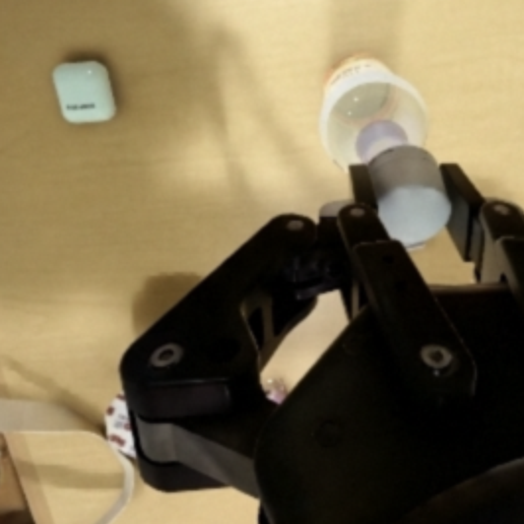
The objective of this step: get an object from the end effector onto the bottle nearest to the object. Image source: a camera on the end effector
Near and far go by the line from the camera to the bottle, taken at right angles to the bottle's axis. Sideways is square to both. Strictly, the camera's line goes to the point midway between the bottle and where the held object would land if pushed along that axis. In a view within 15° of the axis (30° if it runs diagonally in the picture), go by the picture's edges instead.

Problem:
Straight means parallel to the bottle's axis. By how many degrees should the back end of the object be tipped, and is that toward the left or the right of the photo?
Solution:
5.9°, toward the right.
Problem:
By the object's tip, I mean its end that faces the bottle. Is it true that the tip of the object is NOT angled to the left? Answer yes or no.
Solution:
yes
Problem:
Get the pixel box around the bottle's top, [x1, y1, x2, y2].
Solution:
[362, 135, 415, 185]
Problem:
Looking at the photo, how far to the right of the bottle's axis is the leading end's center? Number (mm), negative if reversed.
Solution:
2
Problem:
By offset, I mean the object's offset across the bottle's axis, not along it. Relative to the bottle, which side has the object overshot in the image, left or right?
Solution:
Right
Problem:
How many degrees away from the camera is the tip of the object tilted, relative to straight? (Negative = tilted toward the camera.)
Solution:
-14.4°
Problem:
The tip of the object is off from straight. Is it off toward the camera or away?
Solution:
toward
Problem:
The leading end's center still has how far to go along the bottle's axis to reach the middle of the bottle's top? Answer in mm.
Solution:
Unclear from this far: probably 14 to 35 mm. A closer look would settle it.
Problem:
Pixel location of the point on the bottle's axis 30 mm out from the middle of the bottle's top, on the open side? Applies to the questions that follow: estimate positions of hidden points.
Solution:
(399, 186)
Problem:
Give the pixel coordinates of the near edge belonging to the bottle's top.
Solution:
(378, 137)
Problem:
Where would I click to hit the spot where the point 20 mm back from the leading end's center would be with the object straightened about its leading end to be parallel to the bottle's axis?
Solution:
(409, 196)
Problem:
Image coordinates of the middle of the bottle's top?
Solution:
(388, 160)
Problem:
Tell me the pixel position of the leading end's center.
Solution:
(400, 175)
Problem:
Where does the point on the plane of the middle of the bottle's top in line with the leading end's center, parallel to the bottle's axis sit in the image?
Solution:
(392, 157)
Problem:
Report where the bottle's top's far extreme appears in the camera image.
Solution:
(398, 183)
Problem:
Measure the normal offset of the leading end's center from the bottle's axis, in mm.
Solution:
2 mm
